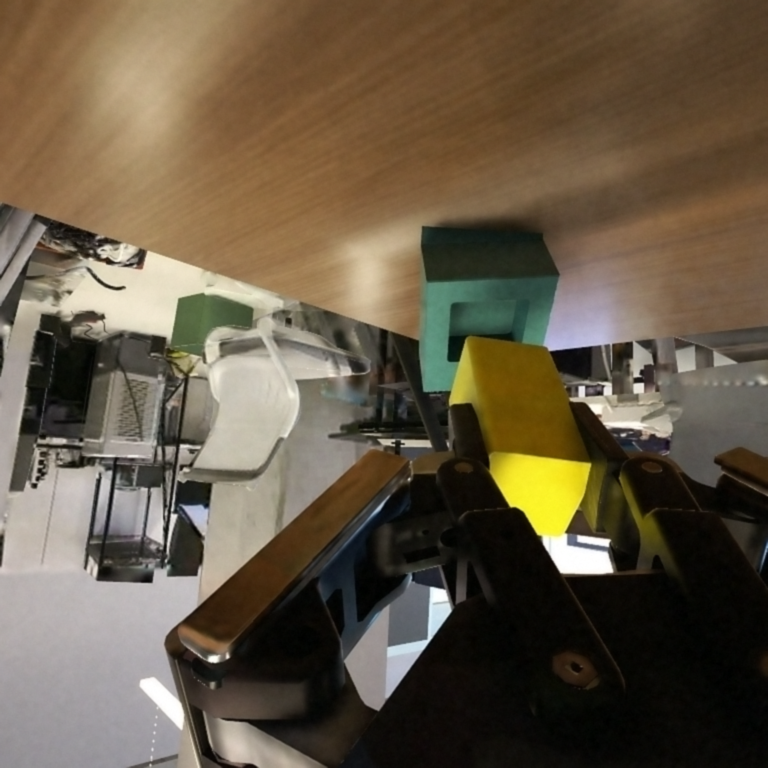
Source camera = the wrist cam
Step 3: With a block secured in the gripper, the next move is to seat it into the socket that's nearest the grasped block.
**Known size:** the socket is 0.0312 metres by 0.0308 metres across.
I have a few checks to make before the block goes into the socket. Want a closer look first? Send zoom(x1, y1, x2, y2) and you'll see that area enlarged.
zoom(270, 160, 720, 610)
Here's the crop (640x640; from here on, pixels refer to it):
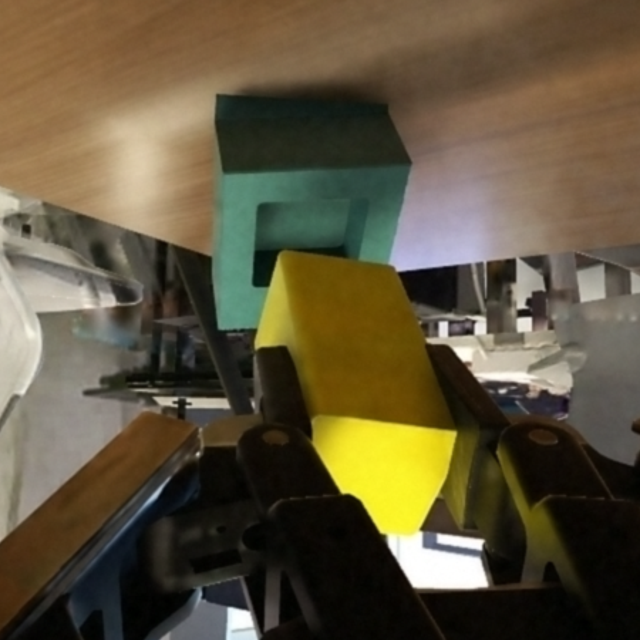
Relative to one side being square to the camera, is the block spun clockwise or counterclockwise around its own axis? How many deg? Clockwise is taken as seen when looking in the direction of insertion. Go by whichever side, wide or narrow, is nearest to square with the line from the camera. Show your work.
Across its leading end, its midline runs from [265, 298] to [378, 314]
Square to the camera, that would run from [266, 321] to [380, 291]
So it's rolled about 28° clockwise
Answer: clockwise, 28°
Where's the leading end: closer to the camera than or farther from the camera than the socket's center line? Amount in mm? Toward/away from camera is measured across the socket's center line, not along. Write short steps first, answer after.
Leading end at [322, 306], socket at [308, 244]
Gap along the axis ≈ 30.2 mm
Pushed straight in, it lands at [302, 232]
Its miss has a component of 13.3 px closer to the camera
Scale that way ≈ 2.69 px/mm
Offset = 13.3 / 2.69 = 4.9 mm
Answer: closer, 4.9 mm
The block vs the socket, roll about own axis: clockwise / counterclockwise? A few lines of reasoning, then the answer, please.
Across its leading end, its midline runs from [265, 298] to [378, 314]
Matched to the socket, that would run from [264, 307] to [380, 305]
So it's rolled about 11° clockwise
Answer: clockwise
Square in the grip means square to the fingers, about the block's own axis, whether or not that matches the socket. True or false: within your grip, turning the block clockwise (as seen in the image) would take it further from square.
True
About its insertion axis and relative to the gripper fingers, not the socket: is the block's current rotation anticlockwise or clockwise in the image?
clockwise
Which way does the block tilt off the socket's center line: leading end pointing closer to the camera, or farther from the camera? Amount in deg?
farther, 10°
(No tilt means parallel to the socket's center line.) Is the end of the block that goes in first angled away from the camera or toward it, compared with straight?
away
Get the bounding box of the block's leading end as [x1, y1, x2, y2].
[253, 248, 397, 359]
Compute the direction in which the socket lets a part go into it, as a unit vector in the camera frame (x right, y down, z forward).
[-0.03, -0.70, 0.71]
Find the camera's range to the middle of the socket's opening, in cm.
22.4 cm
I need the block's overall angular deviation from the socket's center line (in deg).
10°
